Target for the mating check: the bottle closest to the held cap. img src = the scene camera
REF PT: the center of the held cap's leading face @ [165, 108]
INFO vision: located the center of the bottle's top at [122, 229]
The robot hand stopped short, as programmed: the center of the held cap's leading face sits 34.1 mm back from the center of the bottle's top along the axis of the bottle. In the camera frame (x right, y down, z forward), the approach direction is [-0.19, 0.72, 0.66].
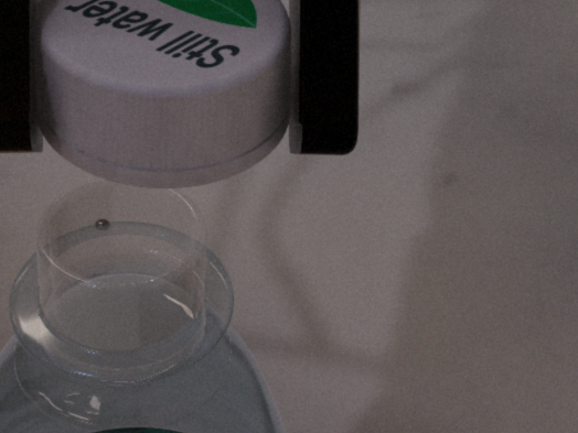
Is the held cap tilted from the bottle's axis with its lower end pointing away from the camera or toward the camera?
toward
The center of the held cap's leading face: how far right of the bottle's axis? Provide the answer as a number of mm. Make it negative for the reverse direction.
6
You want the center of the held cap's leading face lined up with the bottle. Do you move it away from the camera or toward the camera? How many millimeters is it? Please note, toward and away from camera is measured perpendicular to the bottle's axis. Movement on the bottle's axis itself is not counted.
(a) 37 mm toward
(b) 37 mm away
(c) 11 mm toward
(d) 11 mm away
d
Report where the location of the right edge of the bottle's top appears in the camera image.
[207, 228]
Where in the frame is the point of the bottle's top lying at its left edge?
[34, 230]
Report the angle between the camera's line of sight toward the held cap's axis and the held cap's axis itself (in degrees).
51°
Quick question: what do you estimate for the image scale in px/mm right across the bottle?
6.8
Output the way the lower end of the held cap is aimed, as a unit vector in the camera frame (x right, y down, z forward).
[-0.17, 0.74, 0.65]
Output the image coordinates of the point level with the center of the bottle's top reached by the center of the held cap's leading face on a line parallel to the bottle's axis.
[164, 281]
